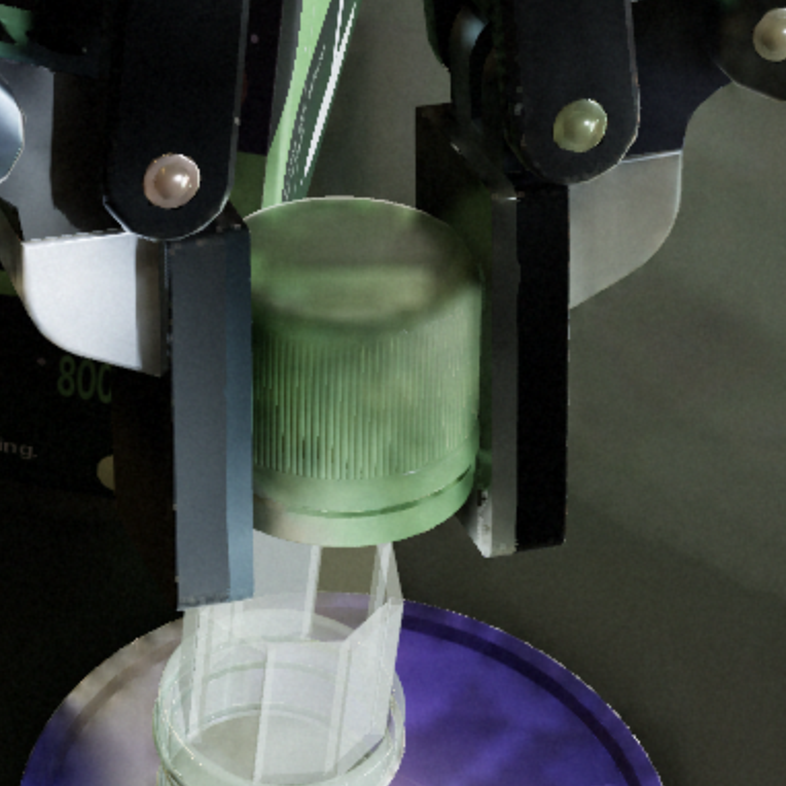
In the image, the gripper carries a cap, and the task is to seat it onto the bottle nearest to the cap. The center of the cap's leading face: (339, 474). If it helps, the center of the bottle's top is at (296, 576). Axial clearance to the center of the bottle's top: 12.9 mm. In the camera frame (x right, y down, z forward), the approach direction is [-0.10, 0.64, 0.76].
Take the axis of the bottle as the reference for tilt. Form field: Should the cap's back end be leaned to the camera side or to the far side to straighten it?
The back end should be leaned 13.7° to the camera side.
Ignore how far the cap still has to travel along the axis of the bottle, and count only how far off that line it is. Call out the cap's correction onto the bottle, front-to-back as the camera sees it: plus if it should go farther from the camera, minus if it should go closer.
-1.6 mm
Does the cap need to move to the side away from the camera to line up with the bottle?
No
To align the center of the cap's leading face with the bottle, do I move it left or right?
Left
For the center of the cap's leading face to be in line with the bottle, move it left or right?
Left
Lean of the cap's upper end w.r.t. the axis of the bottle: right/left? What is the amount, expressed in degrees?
5.2 deg left
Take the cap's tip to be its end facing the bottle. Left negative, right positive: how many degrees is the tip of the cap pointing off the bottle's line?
5.2°
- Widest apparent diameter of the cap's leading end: 270 px
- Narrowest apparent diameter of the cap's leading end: 145 px
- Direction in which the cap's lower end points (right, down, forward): [-0.03, 0.81, 0.58]
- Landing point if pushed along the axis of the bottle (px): (327, 568)
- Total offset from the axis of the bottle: 3.2 mm
